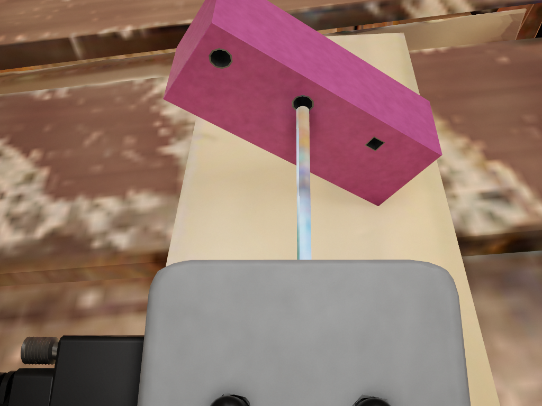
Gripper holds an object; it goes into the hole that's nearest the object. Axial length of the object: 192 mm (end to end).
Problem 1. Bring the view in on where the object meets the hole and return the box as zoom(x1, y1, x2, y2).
zoom(260, 60, 360, 160)
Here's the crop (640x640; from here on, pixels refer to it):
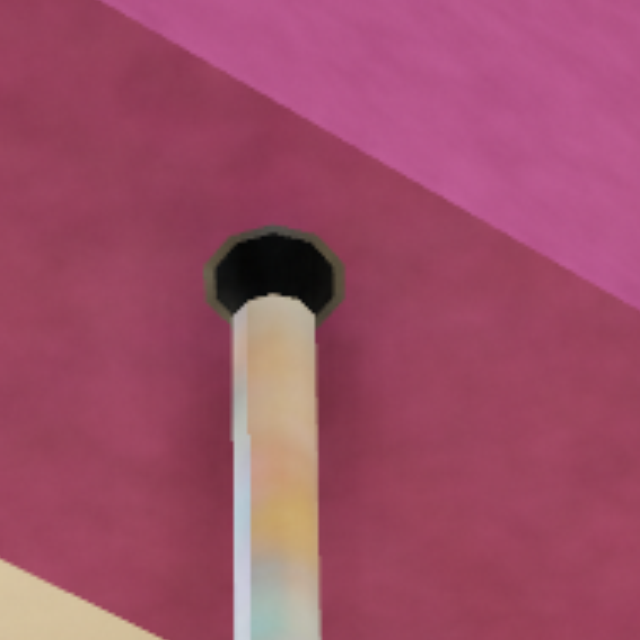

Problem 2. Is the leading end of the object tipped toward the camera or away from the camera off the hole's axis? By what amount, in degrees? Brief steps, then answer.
If it were straight, the object would be seen about 39° from end-on
It's seen about 45° from end-on
Its rear end leans 45 - 39 = 6° away from the camera, so its leading end points toward the camera
Final answer: toward, 6 degrees

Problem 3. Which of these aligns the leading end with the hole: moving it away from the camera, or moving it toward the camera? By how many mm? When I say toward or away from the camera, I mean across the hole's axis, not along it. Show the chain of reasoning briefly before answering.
Leading end at [273, 310], hole at [274, 282]
Gap along the axis ≈ 1.3 mm
Pushed straight in, it lands at [273, 299]
Its miss has a component of 16.8 px away from the camera
Scale that way ≈ 10.3 px/mm
Offset = 16.8 / 10.3 = 1.6 mm
Final answer: toward, 1.6 mm

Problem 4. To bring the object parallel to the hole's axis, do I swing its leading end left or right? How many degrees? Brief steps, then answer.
Leading end at [273, 310]
30 mm back along its center line: [276, 606]
If it were straight, that would be at [273, 577]
The difference has a component of 3.2 px right
At about 14.04 px/mm, that's 3.2 / 14.04 = 0.2 mm
Its rear end leans asin(0.2 / 30) = 0° that way
Final answer: 0 degrees
